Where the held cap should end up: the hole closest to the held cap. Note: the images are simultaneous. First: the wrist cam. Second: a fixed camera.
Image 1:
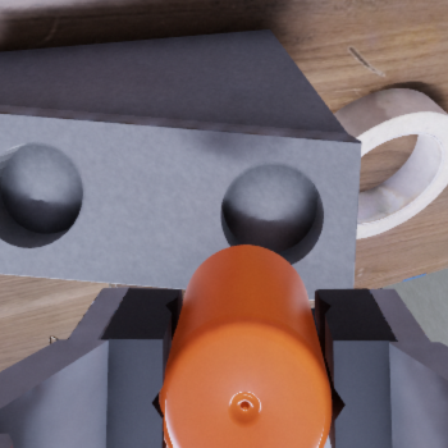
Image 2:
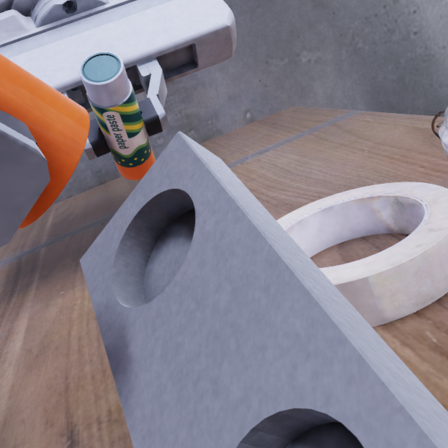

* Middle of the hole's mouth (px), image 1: (272, 214)
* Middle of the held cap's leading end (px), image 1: (246, 309)
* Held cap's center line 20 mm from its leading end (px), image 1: (245, 387)
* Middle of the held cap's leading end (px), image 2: (46, 166)
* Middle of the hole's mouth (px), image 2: (151, 245)
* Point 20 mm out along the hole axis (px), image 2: (81, 210)
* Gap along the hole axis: 35 mm
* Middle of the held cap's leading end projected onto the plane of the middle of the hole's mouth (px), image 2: (180, 237)
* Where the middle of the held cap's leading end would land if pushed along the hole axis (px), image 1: (244, 239)

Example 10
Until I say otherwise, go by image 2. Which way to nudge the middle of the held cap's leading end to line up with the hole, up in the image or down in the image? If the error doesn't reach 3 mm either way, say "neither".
Down

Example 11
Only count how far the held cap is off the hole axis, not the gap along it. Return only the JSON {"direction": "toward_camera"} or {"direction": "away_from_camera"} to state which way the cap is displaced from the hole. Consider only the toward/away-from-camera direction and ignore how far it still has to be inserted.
{"direction": "toward_camera"}

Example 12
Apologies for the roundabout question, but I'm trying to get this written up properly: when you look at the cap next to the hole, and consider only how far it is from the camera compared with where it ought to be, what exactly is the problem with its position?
It's too close to the camera
